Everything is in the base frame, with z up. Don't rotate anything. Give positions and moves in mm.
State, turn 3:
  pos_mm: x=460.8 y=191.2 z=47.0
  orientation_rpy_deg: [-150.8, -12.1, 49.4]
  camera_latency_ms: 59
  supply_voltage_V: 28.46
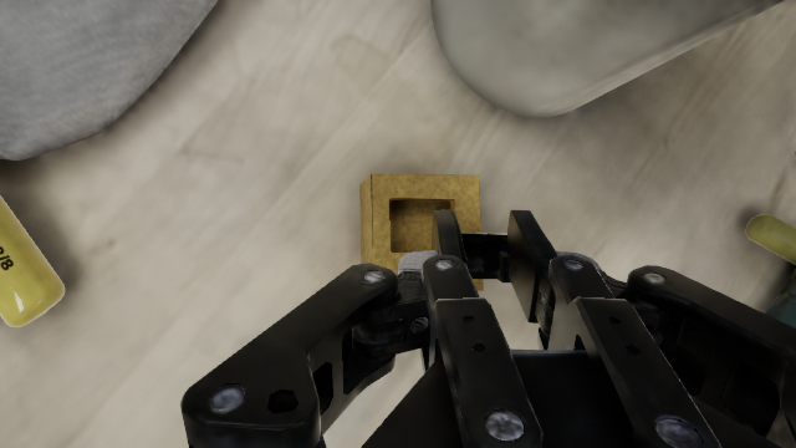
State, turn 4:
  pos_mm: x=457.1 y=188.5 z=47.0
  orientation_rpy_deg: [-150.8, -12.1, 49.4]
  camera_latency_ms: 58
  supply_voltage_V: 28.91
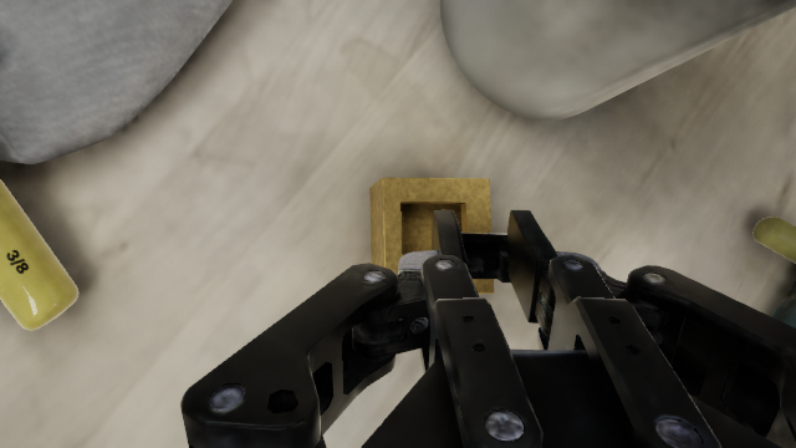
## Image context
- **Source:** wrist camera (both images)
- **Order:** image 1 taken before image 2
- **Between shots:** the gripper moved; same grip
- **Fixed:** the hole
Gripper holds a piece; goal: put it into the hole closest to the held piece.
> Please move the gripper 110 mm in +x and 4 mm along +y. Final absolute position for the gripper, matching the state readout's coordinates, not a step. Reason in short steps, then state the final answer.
Now at x=457.1 y=188.5 z=47.0
Move by x=110.0 y=4.0 z=0.0
x: 457.1 + 110.0 = 567.1
y: 188.5 + 4.0 = 192.5
z: 47.0 + 0.0 = 47.0
Answer: x=567.1 y=192.5 z=47.0
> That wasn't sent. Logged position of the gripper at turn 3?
x=460.8 y=191.2 z=47.0
